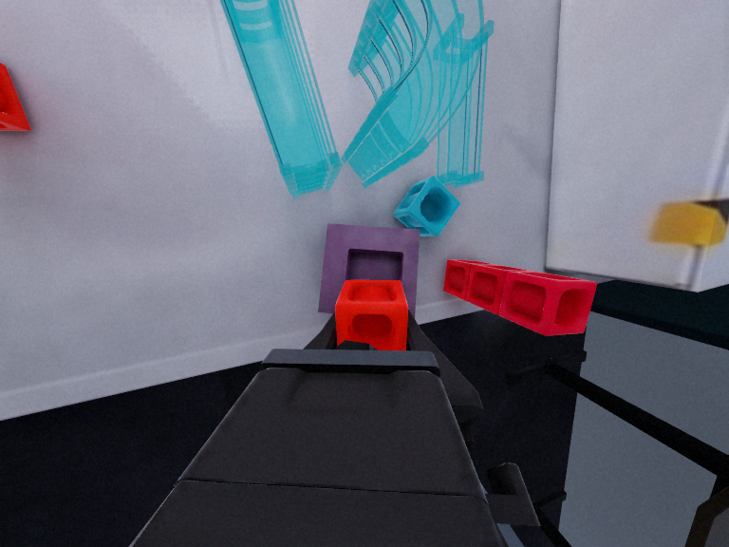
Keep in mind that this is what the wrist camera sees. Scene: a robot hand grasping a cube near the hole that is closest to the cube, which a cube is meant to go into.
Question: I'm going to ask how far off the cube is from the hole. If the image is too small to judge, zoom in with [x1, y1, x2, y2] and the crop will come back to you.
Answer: [290, 190, 490, 390]
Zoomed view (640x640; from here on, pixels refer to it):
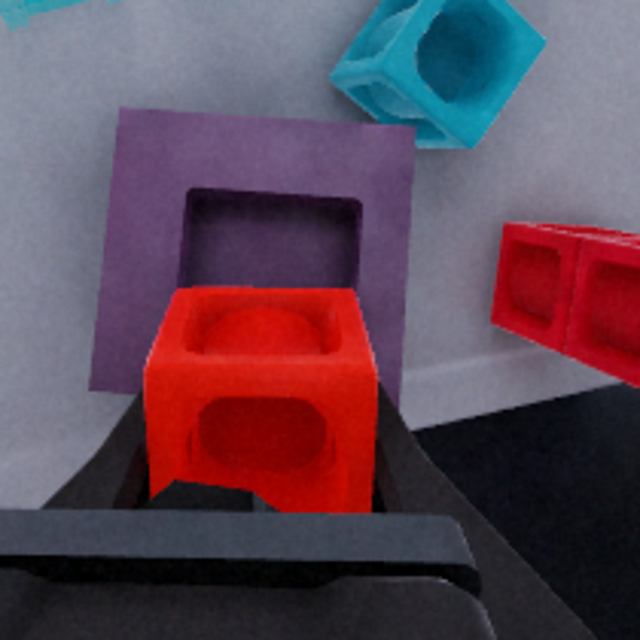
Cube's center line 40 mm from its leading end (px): [260, 458]
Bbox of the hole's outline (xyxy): [169, 186, 363, 378]
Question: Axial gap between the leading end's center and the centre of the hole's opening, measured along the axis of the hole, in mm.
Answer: Unclear when looking along the axis: roughly 3 to 22 mm. A side view would help.
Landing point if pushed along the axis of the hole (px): [265, 364]
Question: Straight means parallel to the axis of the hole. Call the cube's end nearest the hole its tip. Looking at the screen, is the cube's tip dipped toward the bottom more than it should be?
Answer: No
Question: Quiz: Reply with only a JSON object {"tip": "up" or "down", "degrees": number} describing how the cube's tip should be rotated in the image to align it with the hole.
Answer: {"tip": "down", "degrees": 26}
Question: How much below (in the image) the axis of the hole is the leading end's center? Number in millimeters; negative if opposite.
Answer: 23.0
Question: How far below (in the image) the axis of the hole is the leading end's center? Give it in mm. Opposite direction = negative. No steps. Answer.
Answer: 23.0
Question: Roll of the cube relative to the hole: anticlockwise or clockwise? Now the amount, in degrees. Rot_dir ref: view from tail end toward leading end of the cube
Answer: Anticlockwise, 4°
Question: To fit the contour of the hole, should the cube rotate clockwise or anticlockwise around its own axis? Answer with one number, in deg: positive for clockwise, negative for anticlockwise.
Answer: 4
